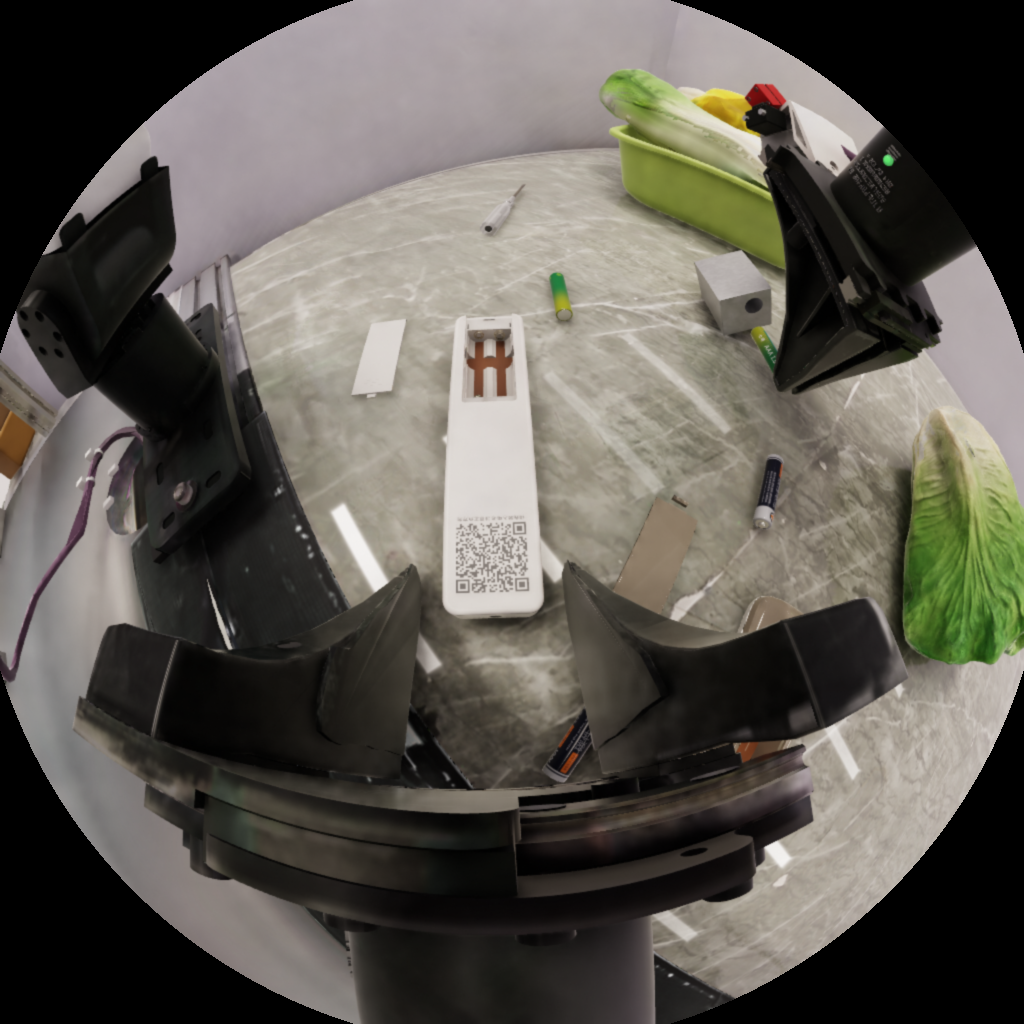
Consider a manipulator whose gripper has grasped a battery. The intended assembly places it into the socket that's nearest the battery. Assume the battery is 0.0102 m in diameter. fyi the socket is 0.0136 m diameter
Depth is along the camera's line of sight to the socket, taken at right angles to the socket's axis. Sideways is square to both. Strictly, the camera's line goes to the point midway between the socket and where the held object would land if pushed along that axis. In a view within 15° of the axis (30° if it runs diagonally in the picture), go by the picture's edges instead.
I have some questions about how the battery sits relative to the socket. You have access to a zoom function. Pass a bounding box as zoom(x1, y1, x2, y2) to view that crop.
zoom(660, 270, 780, 390)
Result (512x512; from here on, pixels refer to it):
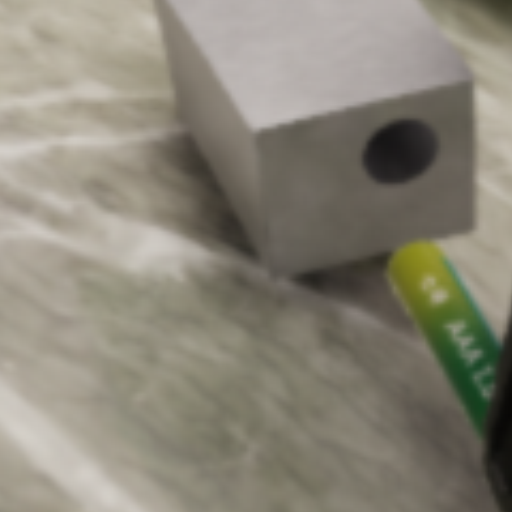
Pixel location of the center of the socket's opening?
(400, 152)
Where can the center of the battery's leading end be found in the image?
(414, 263)
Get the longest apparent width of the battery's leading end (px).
62 px
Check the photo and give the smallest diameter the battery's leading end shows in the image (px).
44 px
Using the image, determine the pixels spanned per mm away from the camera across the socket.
4.5
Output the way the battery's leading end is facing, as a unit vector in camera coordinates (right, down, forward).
[-0.05, -0.92, 0.38]
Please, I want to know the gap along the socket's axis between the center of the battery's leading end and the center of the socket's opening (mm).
18.5 mm
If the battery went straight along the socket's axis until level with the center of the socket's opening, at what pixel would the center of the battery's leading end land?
(366, 183)
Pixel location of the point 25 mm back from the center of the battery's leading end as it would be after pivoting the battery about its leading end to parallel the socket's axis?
(482, 386)
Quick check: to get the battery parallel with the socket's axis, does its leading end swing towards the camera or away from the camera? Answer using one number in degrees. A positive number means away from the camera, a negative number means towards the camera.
0
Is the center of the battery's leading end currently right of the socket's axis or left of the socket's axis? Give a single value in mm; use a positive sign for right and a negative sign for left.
-7.7
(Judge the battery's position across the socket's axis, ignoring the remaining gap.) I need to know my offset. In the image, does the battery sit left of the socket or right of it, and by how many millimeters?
Left of it, 7.7 mm
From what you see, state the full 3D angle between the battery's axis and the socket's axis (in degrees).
2°
